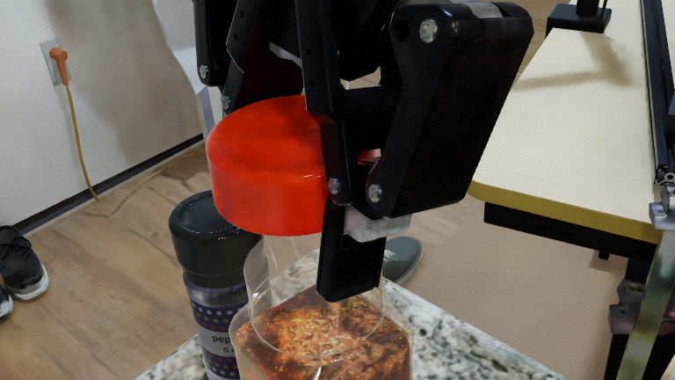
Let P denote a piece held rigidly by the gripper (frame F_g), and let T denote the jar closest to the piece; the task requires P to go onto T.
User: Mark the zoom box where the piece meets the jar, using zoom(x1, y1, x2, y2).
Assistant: zoom(120, 70, 420, 370)
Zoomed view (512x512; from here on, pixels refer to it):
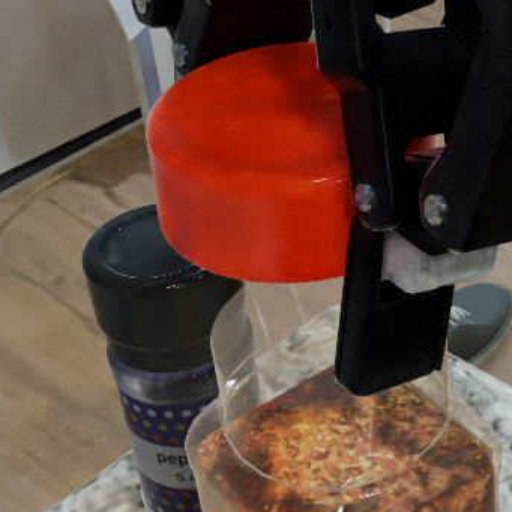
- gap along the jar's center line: 31.7 mm
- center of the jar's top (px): [328, 326]
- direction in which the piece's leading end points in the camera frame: [0.06, 0.83, 0.56]
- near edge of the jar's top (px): [339, 410]
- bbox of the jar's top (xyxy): [210, 254, 444, 410]
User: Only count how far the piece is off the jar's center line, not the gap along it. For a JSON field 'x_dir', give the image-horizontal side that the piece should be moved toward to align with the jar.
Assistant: right
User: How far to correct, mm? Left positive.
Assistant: -2.5 mm
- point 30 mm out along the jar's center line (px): [314, 213]
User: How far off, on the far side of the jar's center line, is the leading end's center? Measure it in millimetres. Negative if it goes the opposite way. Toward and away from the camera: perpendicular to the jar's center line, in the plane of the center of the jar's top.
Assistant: 3.3
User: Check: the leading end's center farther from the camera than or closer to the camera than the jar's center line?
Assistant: farther
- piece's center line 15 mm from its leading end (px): [293, 135]
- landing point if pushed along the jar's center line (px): [315, 318]
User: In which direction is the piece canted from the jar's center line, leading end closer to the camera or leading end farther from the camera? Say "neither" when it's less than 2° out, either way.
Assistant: neither
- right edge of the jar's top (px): [446, 311]
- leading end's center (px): [300, 198]
